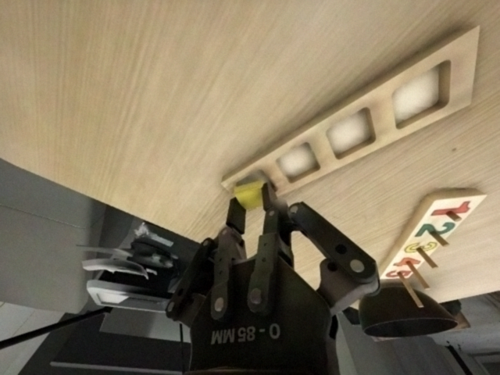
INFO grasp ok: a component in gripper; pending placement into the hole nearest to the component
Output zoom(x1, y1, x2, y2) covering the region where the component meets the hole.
zoom(200, 140, 300, 240)
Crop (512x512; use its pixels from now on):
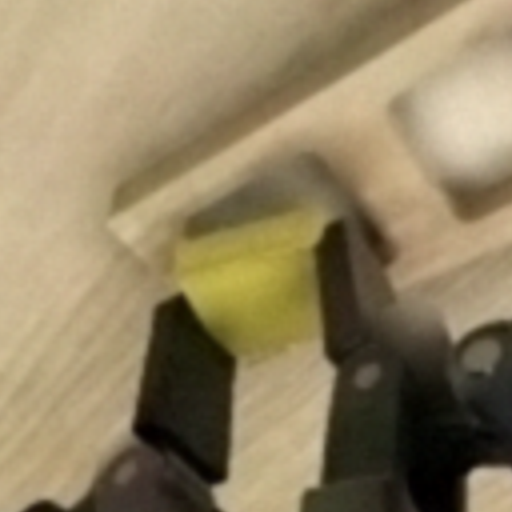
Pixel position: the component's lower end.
(269, 267)
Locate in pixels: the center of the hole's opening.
(288, 243)
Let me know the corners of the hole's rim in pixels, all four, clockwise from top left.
(174, 225), (312, 144), (400, 260), (269, 326)
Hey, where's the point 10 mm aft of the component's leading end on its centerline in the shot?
(272, 303)
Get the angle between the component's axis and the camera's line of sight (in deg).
47°
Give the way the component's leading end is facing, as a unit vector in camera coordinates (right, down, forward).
[-0.05, -0.71, 0.71]
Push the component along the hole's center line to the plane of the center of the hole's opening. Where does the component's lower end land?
(269, 251)
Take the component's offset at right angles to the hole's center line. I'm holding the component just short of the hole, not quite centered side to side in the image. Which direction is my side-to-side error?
Leftward.
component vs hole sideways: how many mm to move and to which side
4.3 mm, right
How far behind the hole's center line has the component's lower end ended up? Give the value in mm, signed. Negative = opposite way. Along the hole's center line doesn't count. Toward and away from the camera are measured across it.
+2.2
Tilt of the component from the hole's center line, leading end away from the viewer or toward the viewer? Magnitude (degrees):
Toward, 8°
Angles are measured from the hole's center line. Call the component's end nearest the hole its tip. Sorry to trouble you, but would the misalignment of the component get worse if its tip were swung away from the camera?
No
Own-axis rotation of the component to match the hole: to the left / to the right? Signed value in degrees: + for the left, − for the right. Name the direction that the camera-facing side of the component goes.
+17
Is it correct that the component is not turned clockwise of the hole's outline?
No
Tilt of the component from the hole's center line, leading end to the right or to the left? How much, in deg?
Left, 4°
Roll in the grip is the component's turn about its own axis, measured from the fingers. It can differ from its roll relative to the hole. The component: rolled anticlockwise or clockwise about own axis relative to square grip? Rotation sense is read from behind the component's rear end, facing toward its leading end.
Clockwise
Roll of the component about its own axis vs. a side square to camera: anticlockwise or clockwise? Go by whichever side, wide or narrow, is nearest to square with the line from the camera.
Anticlockwise
